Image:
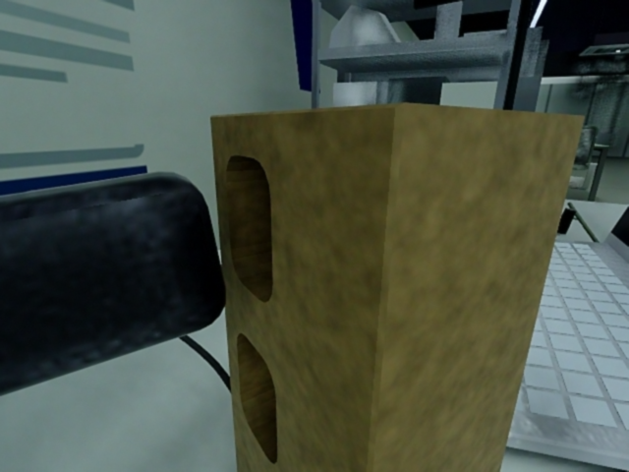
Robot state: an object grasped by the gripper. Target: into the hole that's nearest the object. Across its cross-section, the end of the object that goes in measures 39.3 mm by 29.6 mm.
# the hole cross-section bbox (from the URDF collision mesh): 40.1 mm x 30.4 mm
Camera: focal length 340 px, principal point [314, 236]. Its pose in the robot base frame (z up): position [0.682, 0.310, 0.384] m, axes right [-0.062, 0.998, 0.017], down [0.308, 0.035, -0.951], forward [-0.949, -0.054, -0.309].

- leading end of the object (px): [213, 241]
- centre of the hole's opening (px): [247, 228]
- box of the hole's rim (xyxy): [226, 155, 272, 302]
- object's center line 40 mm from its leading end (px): [33, 285]
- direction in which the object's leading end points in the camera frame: [0.90, -0.24, 0.37]
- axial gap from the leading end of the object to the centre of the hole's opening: 10.5 mm
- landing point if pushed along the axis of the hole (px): [250, 235]
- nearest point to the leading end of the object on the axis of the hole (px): [211, 234]

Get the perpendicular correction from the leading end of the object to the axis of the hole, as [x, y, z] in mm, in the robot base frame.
[-1.3, -1.0, 1.7]

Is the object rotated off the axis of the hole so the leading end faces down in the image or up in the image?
up

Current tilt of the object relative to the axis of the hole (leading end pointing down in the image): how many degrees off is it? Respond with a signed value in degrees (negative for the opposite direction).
-4

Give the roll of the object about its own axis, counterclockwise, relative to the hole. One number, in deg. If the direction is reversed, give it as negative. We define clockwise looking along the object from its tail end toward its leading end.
1

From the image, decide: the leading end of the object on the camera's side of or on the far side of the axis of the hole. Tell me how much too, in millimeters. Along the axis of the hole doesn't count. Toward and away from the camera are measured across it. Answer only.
camera's side, 1.0 mm

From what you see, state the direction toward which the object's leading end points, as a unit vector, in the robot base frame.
[-0.48, 0.87, 0.13]

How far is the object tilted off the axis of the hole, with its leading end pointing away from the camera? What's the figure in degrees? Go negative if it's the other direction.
-11

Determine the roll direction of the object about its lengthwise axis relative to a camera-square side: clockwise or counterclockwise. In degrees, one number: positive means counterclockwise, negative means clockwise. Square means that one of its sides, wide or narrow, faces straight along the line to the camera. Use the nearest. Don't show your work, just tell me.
-19

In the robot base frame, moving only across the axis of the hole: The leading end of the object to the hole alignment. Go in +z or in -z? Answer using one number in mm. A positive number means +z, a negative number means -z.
1.7

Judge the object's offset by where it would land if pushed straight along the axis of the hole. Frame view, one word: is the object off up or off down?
down

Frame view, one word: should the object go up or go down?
up
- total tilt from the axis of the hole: 11°
